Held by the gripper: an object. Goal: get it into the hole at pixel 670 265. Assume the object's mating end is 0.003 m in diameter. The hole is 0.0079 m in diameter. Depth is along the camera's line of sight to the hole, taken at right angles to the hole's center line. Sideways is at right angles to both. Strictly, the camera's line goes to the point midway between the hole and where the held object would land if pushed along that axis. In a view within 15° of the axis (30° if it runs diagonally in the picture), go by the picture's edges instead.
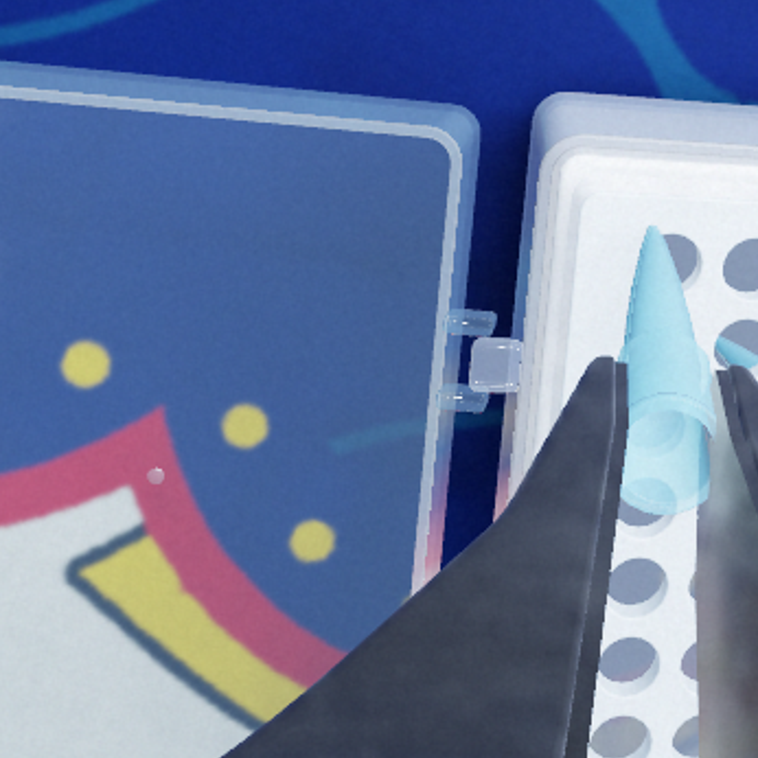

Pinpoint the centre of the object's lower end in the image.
[652, 230]
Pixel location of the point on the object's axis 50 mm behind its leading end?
[661, 367]
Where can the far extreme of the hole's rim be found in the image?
[683, 292]
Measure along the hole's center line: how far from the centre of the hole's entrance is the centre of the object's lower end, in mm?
1.6 mm
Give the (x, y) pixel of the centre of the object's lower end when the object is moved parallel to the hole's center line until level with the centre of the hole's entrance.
[651, 227]
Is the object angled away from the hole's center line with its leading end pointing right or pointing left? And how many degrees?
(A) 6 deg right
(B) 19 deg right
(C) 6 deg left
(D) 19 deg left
A
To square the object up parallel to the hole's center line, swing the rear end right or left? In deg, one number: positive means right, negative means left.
+6
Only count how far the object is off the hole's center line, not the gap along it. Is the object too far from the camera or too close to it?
Too close to the camera, by 5.5 mm.
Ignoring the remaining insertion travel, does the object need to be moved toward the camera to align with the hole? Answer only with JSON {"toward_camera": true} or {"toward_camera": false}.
{"toward_camera": false}
